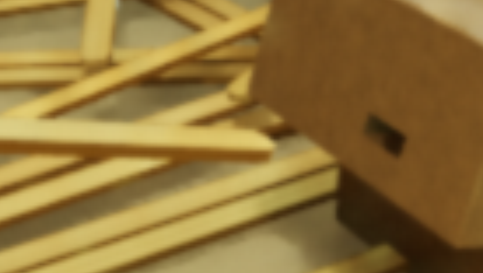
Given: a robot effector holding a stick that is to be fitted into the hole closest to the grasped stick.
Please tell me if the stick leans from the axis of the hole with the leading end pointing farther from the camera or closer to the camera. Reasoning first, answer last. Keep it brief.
If it were straight, the stick would be seen about 53° from end-on
It's seen about 59° from end-on
Its back end leans 59 - 53 = 6° farther from the camera, so its leading end points closer to the camera
Answer: Closer
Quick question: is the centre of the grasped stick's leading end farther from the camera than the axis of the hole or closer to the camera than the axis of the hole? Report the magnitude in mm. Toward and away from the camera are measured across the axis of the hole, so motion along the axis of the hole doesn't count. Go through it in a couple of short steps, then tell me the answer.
Leading end at [269, 146], hole at [384, 135]
Gap along the axis ≈ 16.4 mm
Pushed straight in, it lands at [398, 146]
Its miss has a component of 14.8 px closer to the camera
Scale that way ≈ 6.68 px/mm
Offset = 14.8 / 6.68 = 2.2 mm
Answer: Closer, 2.2 mm
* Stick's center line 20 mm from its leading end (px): [68, 137]
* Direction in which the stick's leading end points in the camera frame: [0.87, 0.04, 0.49]
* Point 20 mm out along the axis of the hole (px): [224, 133]
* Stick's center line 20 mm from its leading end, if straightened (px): [79, 145]
